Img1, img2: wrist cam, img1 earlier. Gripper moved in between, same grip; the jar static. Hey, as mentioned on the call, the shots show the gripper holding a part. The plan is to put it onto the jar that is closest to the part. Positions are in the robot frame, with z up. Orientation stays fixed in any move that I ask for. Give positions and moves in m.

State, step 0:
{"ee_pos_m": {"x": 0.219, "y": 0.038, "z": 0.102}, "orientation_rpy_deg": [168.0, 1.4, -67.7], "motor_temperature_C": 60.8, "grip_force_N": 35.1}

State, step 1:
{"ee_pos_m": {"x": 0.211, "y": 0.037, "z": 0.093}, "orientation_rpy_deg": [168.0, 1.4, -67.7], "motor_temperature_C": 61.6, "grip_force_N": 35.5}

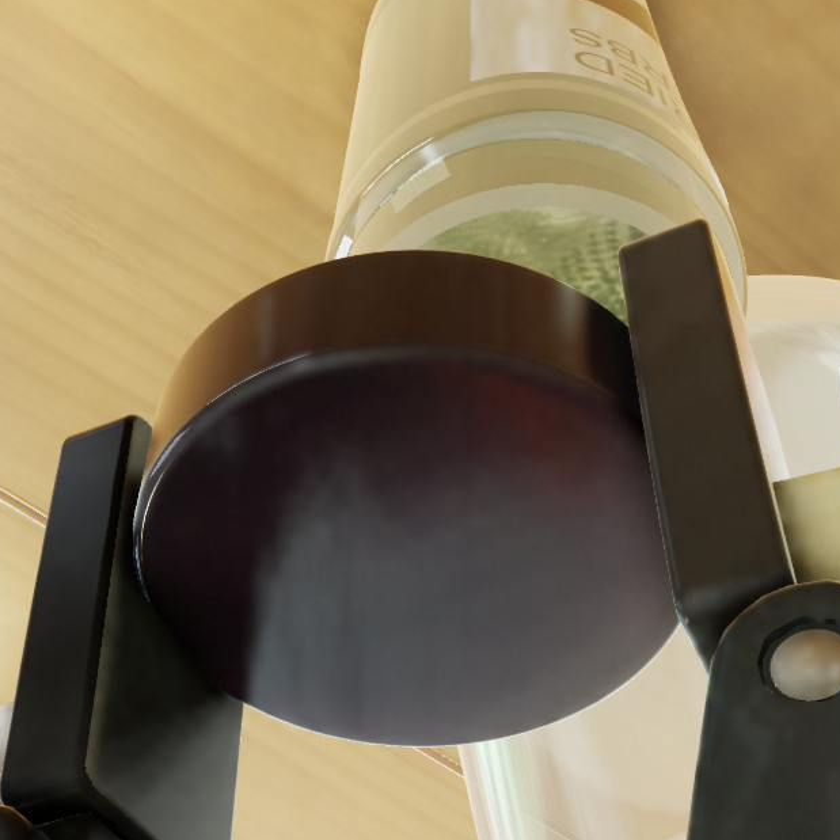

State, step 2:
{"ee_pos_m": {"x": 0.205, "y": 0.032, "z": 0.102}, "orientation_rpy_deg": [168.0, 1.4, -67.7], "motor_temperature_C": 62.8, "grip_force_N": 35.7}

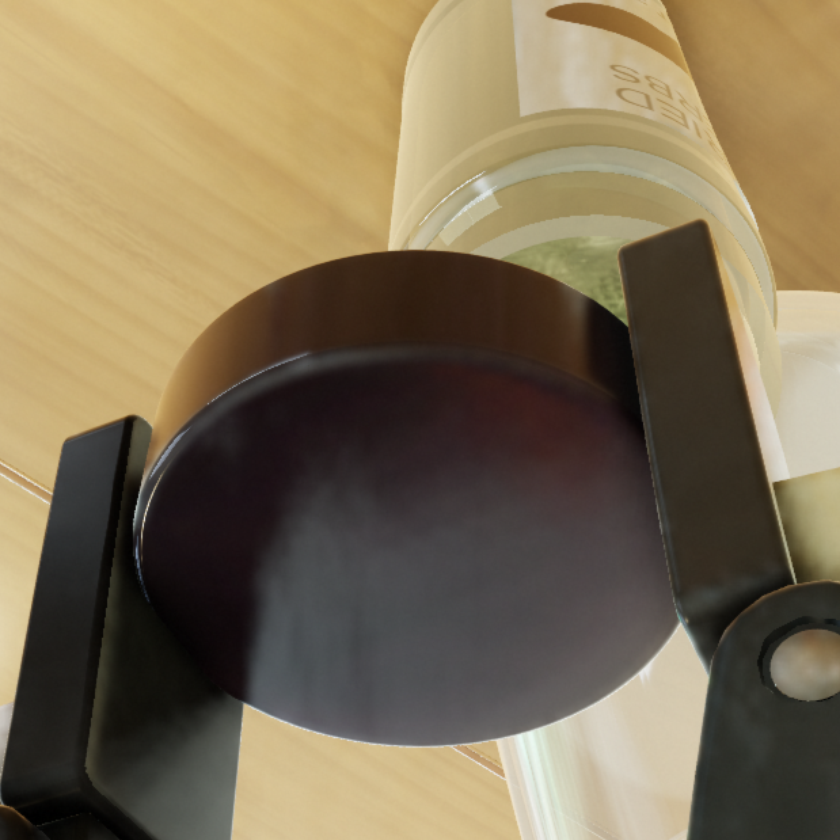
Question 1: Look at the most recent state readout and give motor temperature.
62.8 C
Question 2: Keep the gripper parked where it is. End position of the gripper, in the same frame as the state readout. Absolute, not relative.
{"x": 0.205, "y": 0.032, "z": 0.102}
